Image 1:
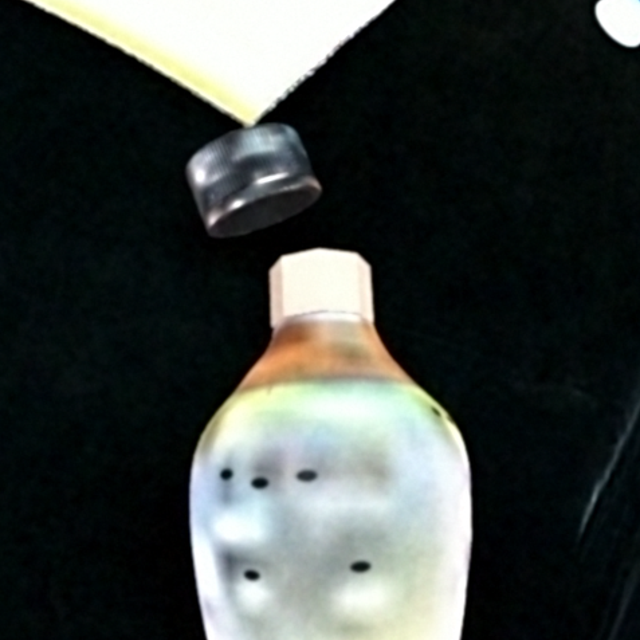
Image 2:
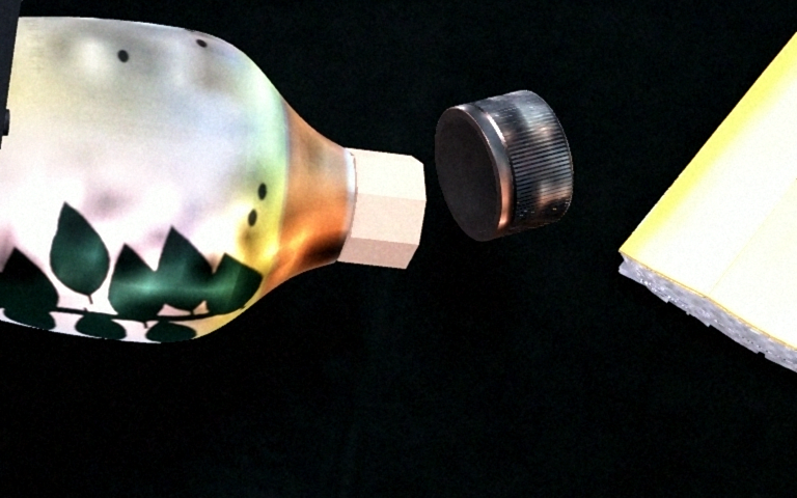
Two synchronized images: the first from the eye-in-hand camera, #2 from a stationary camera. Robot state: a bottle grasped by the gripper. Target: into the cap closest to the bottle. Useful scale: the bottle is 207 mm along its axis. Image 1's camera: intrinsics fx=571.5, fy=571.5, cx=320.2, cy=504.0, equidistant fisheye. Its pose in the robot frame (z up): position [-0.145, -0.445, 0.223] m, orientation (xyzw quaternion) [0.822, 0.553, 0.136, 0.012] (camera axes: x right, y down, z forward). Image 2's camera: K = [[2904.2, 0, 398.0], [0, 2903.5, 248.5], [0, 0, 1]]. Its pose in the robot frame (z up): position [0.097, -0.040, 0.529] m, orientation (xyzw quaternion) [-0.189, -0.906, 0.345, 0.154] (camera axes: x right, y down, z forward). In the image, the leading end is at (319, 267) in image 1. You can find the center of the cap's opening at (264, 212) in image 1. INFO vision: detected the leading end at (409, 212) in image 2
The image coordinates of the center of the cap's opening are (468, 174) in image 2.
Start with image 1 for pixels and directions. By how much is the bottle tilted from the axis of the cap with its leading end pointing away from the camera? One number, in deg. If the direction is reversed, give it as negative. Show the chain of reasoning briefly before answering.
If it were straight, the bottle would be seen about 82° from end-on
It's seen about 70° from end-on
Its rear end leans 82 - 70 = 12° closer to the camera, so its leading end points farther from the camera
Final answer: 12
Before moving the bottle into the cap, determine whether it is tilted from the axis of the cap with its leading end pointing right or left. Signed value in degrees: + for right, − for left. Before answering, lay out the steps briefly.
Leading end at (319, 267)
50 mm back along its center line: (328, 462)
If it were straight, that would be at (386, 447)
The difference has a component of 58.8 px left
At about 3.94 px/mm, that's 58.8 / 3.94 = 14.9 mm
Its rear end leans asin(14.9 / 50) = 17° that way, so its leading end points right
Final answer: 17
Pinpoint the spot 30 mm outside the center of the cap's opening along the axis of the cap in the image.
(305, 317)
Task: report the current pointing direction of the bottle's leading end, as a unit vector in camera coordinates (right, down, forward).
[-0.04, -1.00, -0.06]
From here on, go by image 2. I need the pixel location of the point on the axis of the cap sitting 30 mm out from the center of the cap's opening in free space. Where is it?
(348, 206)
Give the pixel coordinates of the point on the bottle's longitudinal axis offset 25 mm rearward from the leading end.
(298, 200)
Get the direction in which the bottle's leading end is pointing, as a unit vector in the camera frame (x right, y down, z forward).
[0.96, 0.10, 0.27]
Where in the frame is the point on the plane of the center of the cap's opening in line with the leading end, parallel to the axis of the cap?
(485, 191)
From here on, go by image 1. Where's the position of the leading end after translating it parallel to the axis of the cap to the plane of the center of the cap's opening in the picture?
(293, 201)
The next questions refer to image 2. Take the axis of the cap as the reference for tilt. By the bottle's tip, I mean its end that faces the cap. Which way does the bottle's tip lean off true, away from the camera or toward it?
Toward
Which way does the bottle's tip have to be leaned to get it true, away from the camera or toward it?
Away
